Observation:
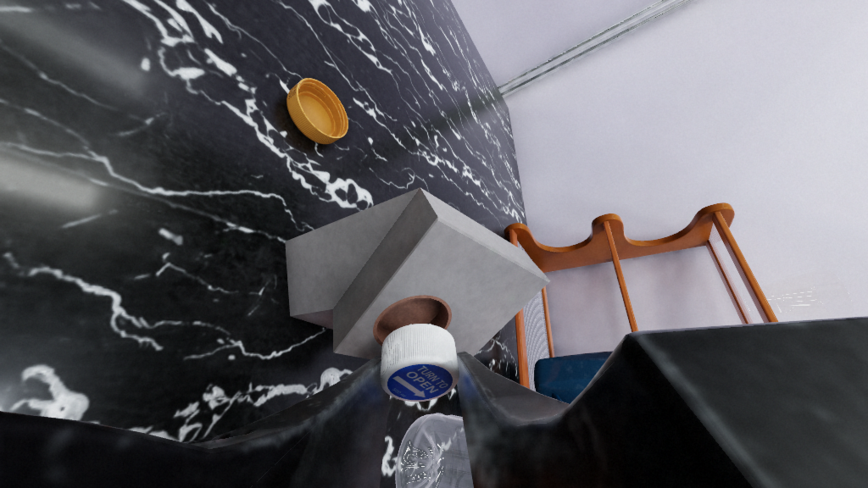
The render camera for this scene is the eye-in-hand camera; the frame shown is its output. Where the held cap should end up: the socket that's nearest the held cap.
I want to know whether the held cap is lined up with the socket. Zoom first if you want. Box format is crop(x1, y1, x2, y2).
crop(340, 270, 490, 420)
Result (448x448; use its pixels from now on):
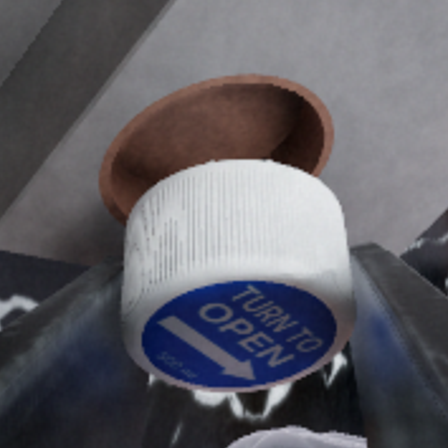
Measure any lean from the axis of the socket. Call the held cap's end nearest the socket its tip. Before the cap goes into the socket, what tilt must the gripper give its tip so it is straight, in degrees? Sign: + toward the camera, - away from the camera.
+2°
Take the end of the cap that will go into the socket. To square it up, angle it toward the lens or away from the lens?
Toward the lens
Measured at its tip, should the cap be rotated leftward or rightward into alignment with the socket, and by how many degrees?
Leftward, 12°
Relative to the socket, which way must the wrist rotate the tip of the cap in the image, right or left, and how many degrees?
Left, 12 degrees
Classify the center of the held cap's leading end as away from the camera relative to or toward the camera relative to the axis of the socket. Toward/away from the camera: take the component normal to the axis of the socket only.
Away
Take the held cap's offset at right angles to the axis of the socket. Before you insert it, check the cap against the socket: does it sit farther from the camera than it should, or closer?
Farther
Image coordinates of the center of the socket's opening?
(220, 163)
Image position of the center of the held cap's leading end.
(235, 229)
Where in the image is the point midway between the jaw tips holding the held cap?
(234, 231)
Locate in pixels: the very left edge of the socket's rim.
(113, 198)
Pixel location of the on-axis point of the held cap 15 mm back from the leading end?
(239, 332)
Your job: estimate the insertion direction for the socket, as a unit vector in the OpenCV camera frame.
[-0.28, -0.56, 0.78]
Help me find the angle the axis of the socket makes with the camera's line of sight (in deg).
52°
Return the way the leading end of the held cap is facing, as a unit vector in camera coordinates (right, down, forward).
[-0.08, -0.57, 0.82]
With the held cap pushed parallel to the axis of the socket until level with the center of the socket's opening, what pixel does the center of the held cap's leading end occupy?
(224, 190)
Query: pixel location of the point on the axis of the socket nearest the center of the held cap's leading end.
(232, 202)
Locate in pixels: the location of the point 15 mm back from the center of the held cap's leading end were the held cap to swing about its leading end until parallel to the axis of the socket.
(263, 328)
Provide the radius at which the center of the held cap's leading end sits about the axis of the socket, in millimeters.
6.2 mm
